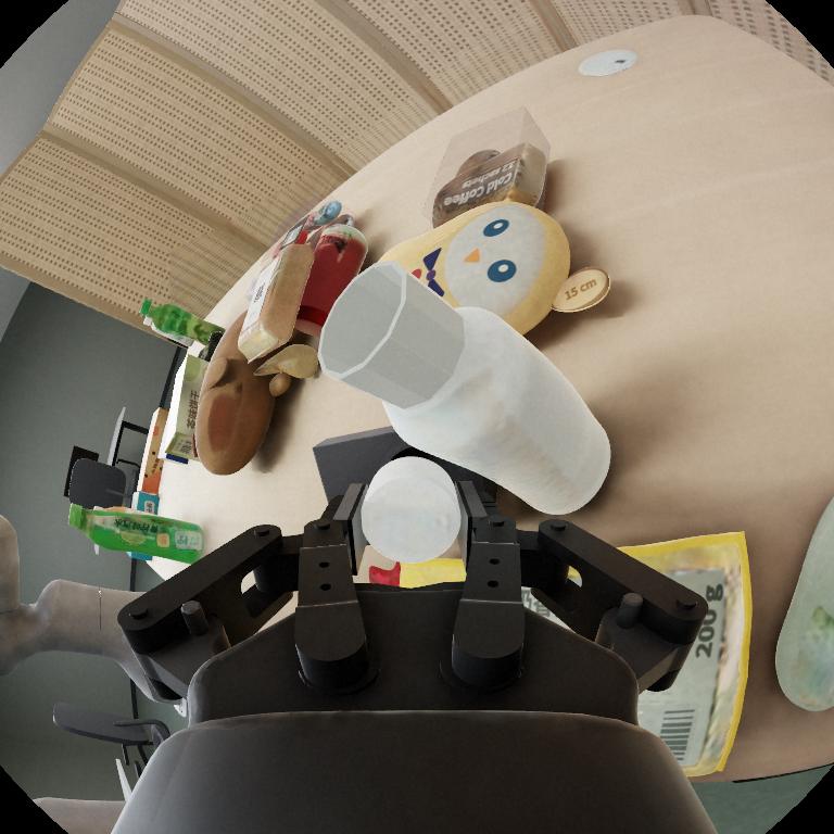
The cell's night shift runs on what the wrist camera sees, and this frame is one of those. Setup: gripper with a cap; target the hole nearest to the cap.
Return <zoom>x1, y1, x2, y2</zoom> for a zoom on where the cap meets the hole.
<zoom>350, 380, 520, 550</zoom>
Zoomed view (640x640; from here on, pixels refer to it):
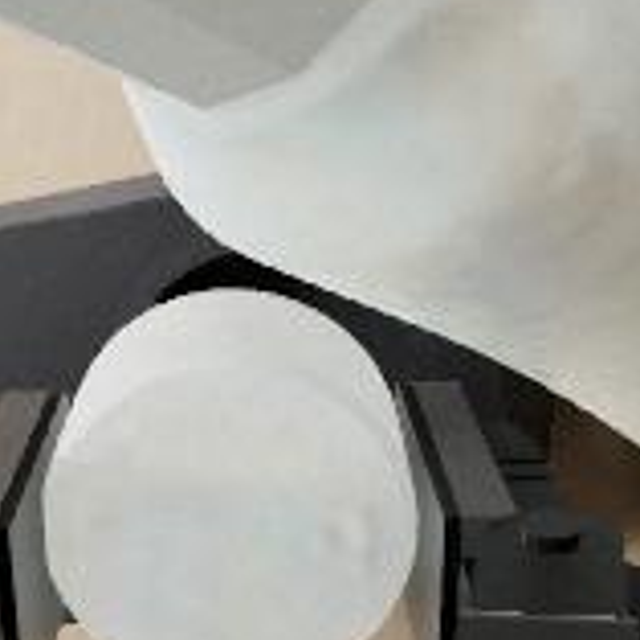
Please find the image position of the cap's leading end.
(234, 444)
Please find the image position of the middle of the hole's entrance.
(268, 395)
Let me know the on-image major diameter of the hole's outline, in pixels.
295
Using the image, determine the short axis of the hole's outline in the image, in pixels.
277
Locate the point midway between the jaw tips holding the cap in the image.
(231, 490)
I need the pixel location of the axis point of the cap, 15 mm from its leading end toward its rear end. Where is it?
(230, 498)
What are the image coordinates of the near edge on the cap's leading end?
(284, 292)
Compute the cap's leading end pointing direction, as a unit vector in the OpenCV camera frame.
[0.02, -0.17, 0.99]
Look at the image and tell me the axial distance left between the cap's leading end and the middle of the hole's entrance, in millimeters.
22.9
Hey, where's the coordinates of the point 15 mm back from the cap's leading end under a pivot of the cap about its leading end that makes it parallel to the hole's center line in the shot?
(216, 497)
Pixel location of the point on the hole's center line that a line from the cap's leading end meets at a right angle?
(247, 462)
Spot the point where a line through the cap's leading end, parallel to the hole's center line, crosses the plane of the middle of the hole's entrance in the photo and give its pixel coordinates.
(257, 378)
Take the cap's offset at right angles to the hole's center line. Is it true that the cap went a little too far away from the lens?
No
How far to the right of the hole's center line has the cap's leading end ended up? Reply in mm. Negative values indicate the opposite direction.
-2.0
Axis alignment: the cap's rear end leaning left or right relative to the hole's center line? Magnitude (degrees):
6° right
